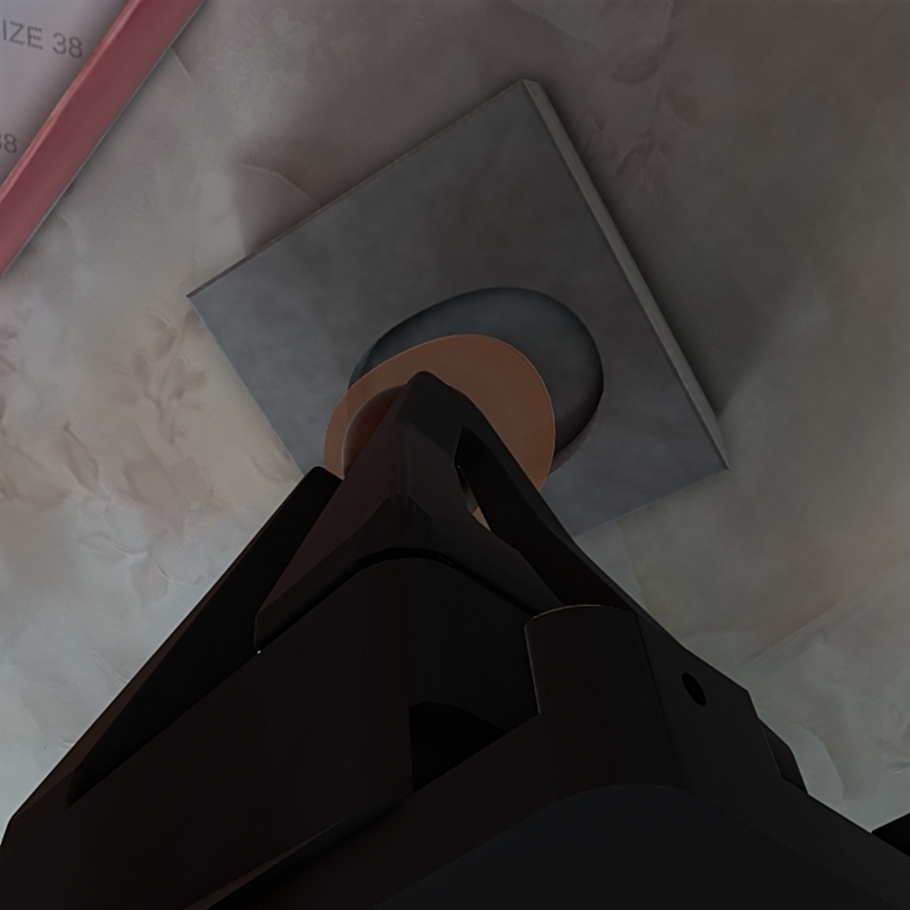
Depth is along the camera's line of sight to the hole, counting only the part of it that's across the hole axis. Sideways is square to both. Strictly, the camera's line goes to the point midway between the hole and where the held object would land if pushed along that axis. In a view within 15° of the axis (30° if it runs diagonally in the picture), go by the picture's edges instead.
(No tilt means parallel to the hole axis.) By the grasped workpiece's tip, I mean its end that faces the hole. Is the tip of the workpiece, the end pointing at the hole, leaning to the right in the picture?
Yes
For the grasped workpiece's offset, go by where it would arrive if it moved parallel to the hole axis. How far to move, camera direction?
8.4 mm toward the camera.
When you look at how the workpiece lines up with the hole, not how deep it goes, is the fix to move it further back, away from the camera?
No
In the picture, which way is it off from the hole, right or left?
left
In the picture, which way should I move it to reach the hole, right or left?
right
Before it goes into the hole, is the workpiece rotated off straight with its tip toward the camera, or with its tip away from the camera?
It's rotated with its tip away from the camera.
